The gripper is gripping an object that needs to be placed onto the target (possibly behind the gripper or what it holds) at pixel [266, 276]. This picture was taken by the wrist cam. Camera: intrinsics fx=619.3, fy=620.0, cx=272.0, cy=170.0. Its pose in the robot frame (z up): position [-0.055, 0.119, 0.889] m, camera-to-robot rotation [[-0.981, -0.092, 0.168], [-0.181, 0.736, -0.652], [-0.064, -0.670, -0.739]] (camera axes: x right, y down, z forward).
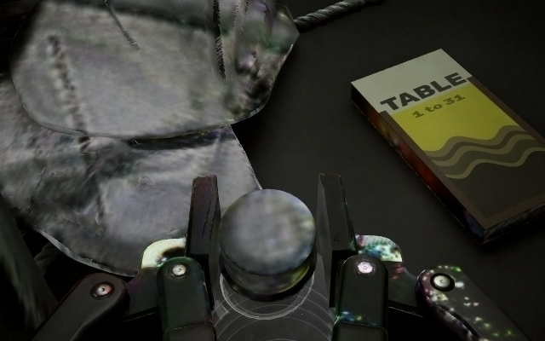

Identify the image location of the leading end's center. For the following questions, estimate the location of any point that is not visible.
(267,255)

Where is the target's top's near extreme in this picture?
(272,324)

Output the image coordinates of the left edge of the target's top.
(213,283)

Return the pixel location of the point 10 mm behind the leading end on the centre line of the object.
(267,241)

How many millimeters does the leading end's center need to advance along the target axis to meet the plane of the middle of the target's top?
18 mm

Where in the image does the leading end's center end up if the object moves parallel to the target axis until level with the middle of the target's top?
(271,285)

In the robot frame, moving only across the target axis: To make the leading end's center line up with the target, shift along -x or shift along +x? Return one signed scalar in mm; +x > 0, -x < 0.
2

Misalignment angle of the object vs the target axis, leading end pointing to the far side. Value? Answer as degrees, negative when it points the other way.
10

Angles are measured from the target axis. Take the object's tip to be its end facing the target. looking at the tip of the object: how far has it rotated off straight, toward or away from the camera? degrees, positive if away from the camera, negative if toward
+10°

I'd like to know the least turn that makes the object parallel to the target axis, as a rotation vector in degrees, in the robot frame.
[8, 5, 0]

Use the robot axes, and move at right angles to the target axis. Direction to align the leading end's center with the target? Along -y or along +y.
-y

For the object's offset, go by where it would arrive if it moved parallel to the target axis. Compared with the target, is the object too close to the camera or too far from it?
Too close

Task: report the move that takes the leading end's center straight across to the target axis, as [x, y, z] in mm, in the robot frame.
[2.3, -3.1, 0.0]

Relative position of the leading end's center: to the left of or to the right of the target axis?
Right

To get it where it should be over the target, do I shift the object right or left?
left
